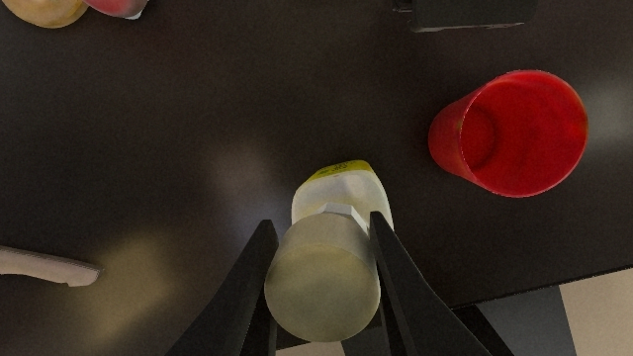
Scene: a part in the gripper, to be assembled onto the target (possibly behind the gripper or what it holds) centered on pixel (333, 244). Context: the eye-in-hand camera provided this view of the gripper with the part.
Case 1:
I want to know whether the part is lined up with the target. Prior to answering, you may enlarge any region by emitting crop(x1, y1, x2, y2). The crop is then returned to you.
crop(240, 180, 380, 320)
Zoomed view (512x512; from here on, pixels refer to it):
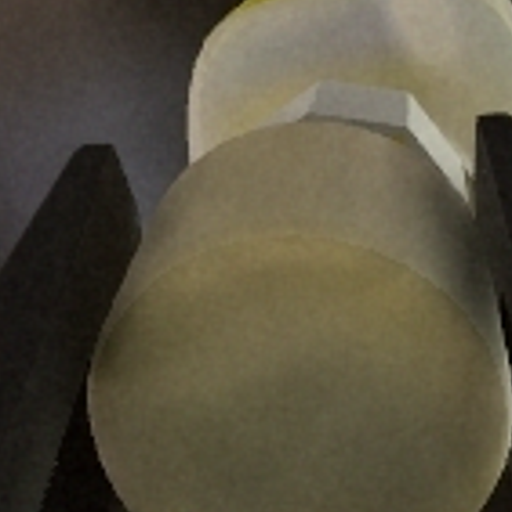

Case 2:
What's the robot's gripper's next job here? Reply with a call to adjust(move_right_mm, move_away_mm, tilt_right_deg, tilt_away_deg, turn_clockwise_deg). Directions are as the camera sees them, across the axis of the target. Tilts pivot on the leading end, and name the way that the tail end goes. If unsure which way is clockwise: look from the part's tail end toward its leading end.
adjust(1.9, 0.3, -3, -7, 0)

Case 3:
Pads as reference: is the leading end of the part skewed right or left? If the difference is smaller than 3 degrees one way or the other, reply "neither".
neither
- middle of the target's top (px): (341, 233)
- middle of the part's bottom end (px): (312, 284)
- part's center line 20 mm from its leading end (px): (298, 420)
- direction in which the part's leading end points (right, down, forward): [0.08, -0.26, 0.96]
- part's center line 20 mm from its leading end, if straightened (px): (289, 389)
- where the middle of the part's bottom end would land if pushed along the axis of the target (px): (324, 227)
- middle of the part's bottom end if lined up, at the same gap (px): (331, 291)
